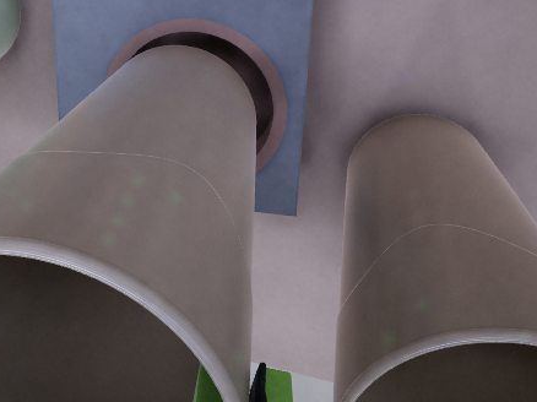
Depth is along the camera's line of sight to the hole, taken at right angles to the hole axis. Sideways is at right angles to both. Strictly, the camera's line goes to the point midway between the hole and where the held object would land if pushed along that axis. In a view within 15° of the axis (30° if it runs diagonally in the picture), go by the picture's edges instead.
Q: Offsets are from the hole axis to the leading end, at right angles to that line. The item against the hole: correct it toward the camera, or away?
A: toward the camera

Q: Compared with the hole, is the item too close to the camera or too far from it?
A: Too far

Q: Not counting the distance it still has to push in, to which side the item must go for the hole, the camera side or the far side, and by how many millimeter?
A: To the camera side, 3.4 mm.

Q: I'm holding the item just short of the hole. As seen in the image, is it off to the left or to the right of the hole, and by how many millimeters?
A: To the left, 3.4 mm
